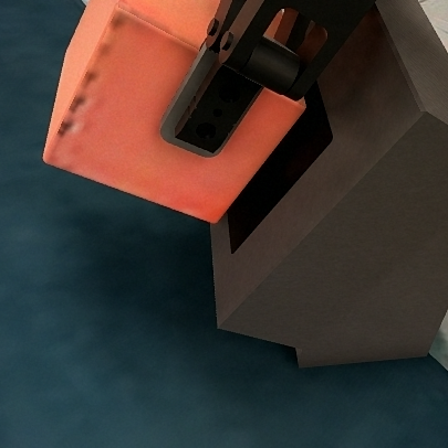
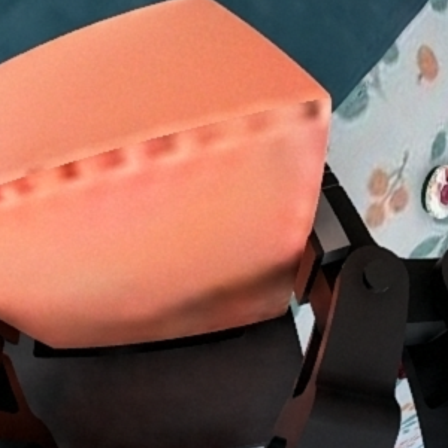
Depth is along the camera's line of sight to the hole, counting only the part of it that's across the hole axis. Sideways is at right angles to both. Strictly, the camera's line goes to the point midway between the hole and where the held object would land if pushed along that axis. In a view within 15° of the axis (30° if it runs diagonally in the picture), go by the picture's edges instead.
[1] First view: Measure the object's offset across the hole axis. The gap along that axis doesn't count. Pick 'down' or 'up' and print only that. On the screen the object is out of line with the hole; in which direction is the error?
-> up
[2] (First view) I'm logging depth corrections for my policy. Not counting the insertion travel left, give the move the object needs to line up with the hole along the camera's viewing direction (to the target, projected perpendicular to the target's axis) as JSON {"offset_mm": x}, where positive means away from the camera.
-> {"offset_mm": -11.6}
